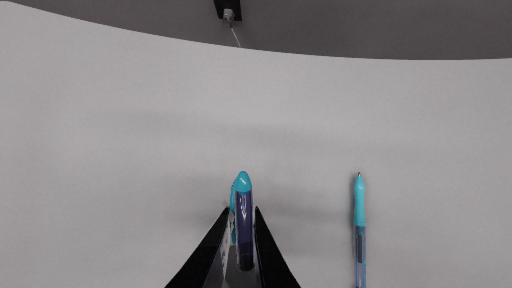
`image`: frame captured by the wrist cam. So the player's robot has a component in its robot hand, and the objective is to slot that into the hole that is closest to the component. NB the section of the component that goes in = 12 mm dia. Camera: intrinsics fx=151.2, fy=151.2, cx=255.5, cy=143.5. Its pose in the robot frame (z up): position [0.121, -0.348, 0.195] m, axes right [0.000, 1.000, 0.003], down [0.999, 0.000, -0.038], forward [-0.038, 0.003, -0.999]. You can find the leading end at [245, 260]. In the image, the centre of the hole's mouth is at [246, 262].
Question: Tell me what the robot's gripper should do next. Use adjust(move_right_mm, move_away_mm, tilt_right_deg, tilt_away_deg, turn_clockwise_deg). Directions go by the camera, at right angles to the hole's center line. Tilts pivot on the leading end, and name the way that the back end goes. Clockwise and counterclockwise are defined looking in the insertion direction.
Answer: adjust(0.5, 2.5, 1, 3, 0)

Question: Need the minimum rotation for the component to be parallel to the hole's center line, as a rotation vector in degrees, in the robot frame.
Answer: [0, -3, -1]

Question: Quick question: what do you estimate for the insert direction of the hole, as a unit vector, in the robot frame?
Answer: [0.98, 0.00, -0.21]

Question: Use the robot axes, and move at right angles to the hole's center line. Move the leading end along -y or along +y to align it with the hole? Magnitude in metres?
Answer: +y, 0.0003 m
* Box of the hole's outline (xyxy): [237, 254, 255, 271]
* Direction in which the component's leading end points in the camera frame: [0.01, 0.97, 0.23]
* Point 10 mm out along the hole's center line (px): [246, 250]
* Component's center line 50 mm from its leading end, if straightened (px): [245, 194]
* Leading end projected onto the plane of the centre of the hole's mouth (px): [246, 265]
